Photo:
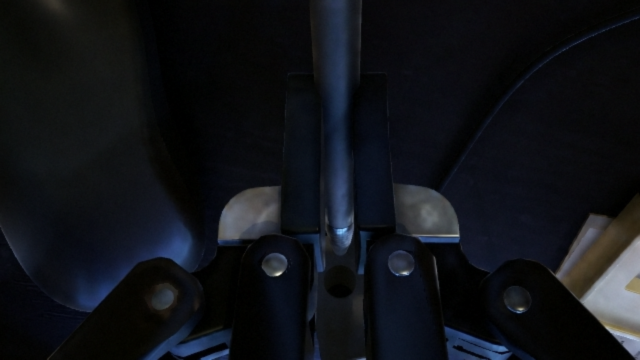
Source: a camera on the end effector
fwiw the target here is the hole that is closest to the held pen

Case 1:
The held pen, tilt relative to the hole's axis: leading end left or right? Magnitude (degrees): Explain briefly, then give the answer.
Leading end at (340, 249)
50 mm back along its center line: (338, 154)
If it were straight, that would be at (341, 193)
The difference has a component of 2.9 px left
At about 4.26 px/mm, that's 2.9 / 4.26 = 0.7 mm
Its rear end leans asin(0.7 / 50) = 1° that way, so its leading end points right
Answer: Right, 1°
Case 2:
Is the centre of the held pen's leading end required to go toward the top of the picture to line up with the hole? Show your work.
Leading end at (340, 249), hole at (340, 281)
Gap along the axis ≈ 23.9 mm
Pushed straight in, it lands at (339, 267)
Its miss has a component of 13.7 px toward the top of the picture
Scale that way ≈ 2.89 px/mm
Offset = 13.7 / 2.89 = 4.7 mm
Answer: No
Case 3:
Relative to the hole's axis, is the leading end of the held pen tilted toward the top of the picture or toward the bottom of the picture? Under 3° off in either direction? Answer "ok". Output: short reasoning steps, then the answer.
Leading end at (340, 249)
50 mm back along its center line: (338, 154)
If it were straight, that would be at (341, 193)
The difference has a component of 41.1 px toward the top of the picture
At about 3.95 px/mm, that's 41.1 / 3.95 = 10.4 mm
Its rear end leans asin(10.4 / 50) = 12° that way, so its leading end points toward the bottom of the picture
Answer: Down
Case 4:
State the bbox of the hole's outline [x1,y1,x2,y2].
[323, 265, 356, 297]
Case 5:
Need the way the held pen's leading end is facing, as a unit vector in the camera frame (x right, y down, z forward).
[0.04, 0.55, 0.83]
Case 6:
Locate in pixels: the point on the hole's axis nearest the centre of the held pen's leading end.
(340, 264)
